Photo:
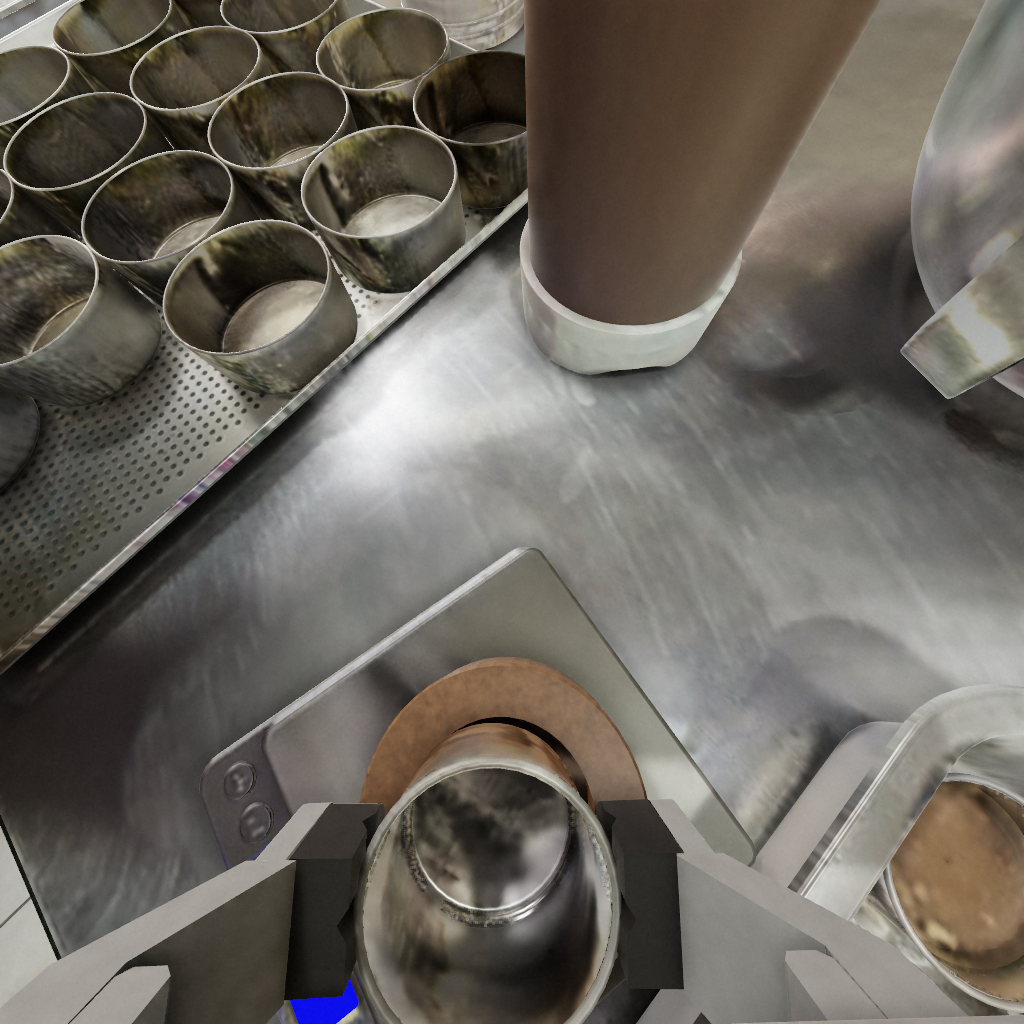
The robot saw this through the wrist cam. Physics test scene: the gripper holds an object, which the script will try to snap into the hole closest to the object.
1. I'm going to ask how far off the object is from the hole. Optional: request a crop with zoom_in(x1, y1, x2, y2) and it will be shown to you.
zoom_in(300, 574, 750, 1024)
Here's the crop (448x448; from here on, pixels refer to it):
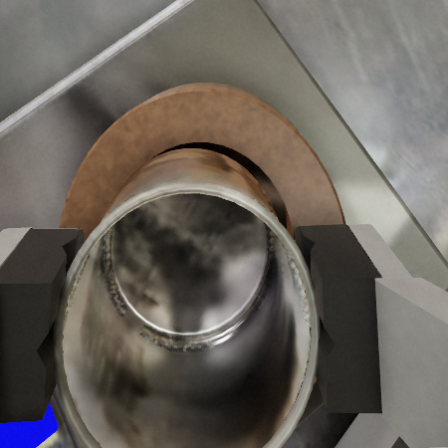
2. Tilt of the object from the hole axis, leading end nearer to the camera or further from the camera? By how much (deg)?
5° nearer
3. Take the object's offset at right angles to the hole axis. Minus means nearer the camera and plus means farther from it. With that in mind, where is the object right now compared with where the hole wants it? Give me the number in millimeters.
-2 mm
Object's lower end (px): (190, 240)
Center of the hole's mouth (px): (200, 246)
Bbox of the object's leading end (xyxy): [102, 145, 277, 344]
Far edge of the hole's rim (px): (177, 363)
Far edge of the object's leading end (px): (168, 342)
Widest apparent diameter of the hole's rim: 225 px
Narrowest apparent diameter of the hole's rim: 187 px
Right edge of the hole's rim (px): (294, 274)
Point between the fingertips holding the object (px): (190, 261)
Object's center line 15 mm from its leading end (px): (188, 290)
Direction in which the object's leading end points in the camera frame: [-0.04, 0.18, 0.98]
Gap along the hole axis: 3 mm
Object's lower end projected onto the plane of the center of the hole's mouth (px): (191, 233)
